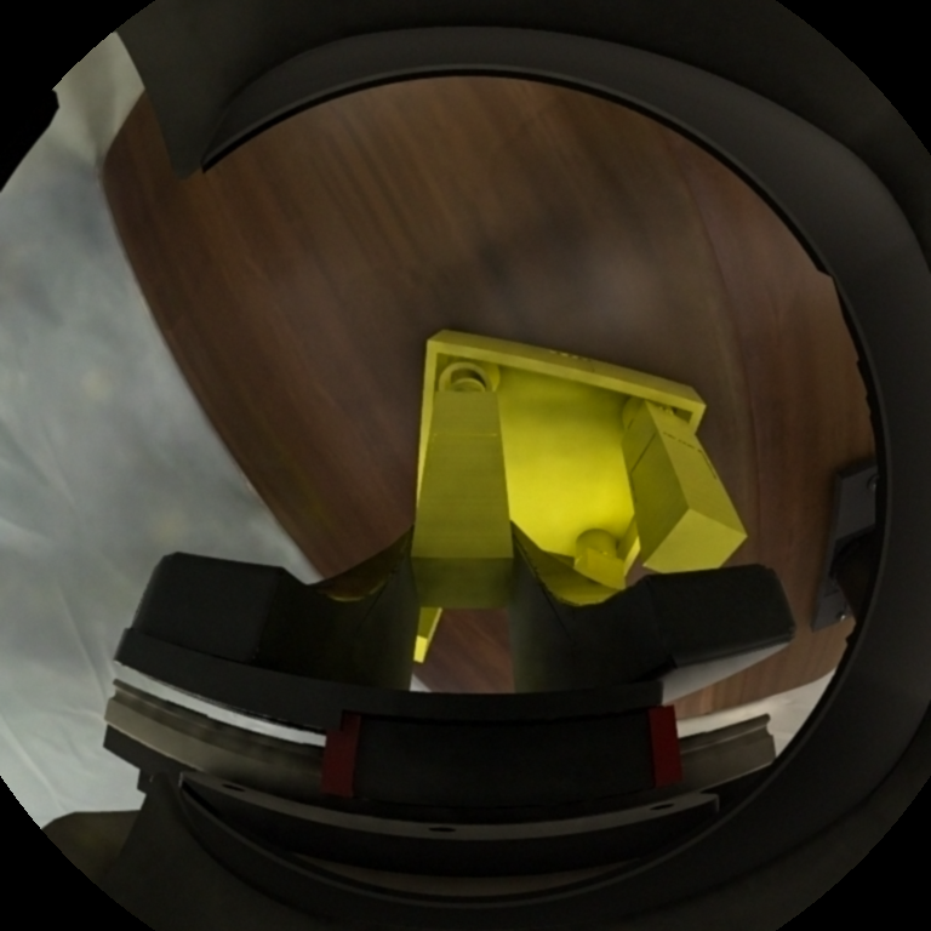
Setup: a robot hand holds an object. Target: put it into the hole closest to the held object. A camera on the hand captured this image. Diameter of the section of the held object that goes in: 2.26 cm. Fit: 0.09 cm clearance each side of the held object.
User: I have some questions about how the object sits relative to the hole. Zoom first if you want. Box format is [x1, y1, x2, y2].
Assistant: [340, 340, 490, 490]
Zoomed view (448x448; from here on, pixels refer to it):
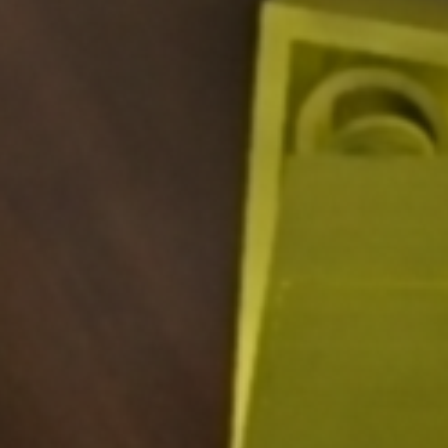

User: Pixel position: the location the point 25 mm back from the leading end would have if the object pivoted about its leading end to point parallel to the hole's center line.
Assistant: (345, 210)

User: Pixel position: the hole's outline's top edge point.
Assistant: (374, 85)

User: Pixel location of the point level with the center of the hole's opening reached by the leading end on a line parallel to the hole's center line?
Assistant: (387, 149)

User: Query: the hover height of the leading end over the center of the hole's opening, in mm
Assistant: 6 mm

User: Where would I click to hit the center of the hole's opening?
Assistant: (374, 146)

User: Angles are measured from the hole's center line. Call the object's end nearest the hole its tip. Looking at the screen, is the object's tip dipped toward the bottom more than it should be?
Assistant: No

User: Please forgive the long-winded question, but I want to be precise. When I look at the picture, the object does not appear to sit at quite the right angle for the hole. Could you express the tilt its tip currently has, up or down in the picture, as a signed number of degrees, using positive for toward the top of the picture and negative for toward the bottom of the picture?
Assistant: +7°

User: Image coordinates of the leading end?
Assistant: (380, 159)

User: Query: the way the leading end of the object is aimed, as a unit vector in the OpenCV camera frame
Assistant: [0.01, -0.63, 0.77]

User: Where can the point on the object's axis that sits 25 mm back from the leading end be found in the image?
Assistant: (379, 229)

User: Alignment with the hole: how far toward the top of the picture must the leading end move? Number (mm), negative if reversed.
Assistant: 0

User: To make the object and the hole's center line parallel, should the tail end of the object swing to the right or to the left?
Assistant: Left

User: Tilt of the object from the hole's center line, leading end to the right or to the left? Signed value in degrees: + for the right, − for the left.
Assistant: -13
